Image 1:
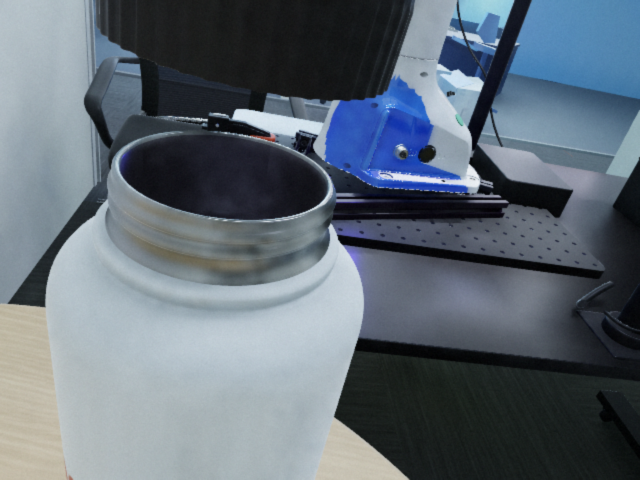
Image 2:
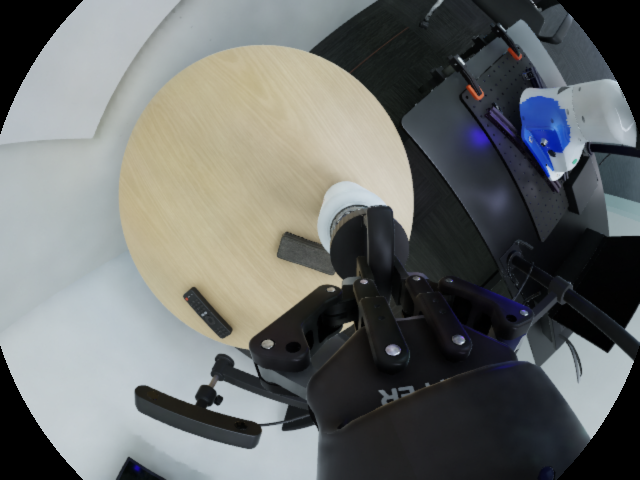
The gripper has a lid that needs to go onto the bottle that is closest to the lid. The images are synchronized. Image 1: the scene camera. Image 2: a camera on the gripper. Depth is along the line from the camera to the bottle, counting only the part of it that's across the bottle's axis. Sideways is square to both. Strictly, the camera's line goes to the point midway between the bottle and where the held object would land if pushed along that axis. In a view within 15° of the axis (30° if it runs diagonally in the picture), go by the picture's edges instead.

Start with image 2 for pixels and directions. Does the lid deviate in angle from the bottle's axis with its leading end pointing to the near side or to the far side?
Near side

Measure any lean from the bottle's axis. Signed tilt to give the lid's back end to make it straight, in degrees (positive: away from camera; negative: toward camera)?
-3°
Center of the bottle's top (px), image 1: (229, 168)
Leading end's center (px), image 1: (251, 50)
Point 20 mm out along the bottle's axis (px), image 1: (236, 92)
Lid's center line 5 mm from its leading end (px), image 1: (255, 28)
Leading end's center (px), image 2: (367, 244)
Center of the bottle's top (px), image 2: (359, 235)
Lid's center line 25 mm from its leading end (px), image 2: (371, 255)
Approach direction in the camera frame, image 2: [0.05, -0.30, 0.95]
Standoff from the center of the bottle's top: 29.8 mm
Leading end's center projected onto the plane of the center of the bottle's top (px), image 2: (363, 235)
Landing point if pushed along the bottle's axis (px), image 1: (238, 164)
